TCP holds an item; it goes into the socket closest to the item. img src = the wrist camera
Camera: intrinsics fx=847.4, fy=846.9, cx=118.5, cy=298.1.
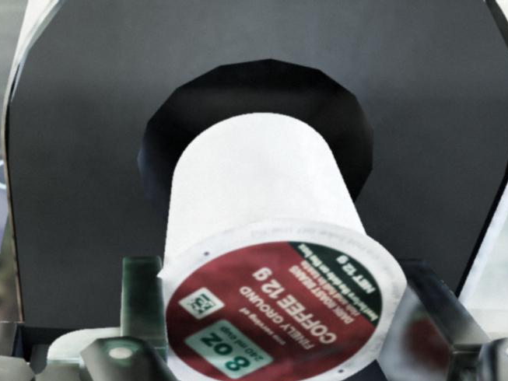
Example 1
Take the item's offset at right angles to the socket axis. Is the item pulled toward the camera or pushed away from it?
pulled
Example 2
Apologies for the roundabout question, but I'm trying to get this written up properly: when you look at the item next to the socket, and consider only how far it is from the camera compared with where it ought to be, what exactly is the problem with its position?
It's too close to the camera
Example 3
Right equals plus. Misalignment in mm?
-0.9 mm
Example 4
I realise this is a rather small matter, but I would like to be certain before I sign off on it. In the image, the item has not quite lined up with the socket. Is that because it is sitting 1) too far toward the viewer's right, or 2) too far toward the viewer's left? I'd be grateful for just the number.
2
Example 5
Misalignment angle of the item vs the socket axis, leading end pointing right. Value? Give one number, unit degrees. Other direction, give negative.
-1
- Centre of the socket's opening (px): [254, 163]
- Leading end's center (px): [251, 175]
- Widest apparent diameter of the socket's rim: 237 px
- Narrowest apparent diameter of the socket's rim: 187 px
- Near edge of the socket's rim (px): [243, 59]
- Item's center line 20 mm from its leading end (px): [259, 233]
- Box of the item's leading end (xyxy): [174, 109, 330, 232]
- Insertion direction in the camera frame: [0.05, -0.72, 0.69]
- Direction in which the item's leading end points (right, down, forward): [0.02, -0.72, 0.69]
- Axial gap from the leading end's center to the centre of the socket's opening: 9.8 mm
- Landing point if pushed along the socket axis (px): [249, 149]
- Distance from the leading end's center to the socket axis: 4.2 mm
